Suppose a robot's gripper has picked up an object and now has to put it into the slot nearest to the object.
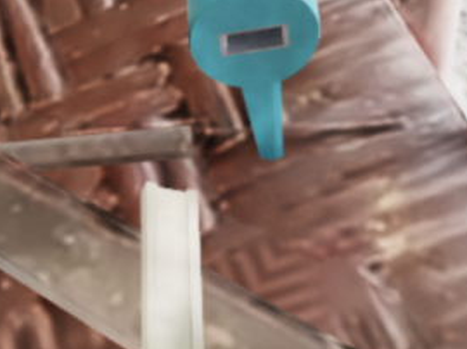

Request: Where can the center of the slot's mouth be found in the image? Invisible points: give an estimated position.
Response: (254,40)
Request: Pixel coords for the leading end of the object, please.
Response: (169,191)
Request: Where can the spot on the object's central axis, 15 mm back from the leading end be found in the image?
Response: (171,277)
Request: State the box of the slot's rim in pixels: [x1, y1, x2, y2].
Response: [224, 26, 283, 54]
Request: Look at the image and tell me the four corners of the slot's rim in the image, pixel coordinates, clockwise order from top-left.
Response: (224,35), (281,26), (283,45), (227,54)
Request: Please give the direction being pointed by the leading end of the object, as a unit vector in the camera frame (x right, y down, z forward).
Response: [-0.01, -0.89, 0.46]
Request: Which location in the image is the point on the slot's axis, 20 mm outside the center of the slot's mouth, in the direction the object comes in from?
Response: (262,134)
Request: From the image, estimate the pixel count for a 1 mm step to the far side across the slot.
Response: 4.9
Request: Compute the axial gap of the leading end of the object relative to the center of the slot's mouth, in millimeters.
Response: 26.7
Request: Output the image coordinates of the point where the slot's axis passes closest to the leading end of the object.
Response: (265,169)
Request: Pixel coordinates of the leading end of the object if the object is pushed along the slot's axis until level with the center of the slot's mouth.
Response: (166,63)
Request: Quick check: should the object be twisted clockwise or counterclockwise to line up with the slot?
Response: counterclockwise
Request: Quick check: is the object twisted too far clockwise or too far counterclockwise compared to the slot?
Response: clockwise
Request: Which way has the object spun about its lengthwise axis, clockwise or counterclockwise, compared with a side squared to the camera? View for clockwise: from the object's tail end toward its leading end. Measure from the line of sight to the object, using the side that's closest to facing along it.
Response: Clockwise
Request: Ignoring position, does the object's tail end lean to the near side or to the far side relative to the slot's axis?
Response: Far side
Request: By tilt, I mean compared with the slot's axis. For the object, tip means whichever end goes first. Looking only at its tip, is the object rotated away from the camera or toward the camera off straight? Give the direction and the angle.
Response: Toward the camera, 2°
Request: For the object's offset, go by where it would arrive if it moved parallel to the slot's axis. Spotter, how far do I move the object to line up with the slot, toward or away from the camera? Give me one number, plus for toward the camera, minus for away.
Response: +3.6 mm
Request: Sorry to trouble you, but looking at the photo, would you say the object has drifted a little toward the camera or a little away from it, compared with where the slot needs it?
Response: away
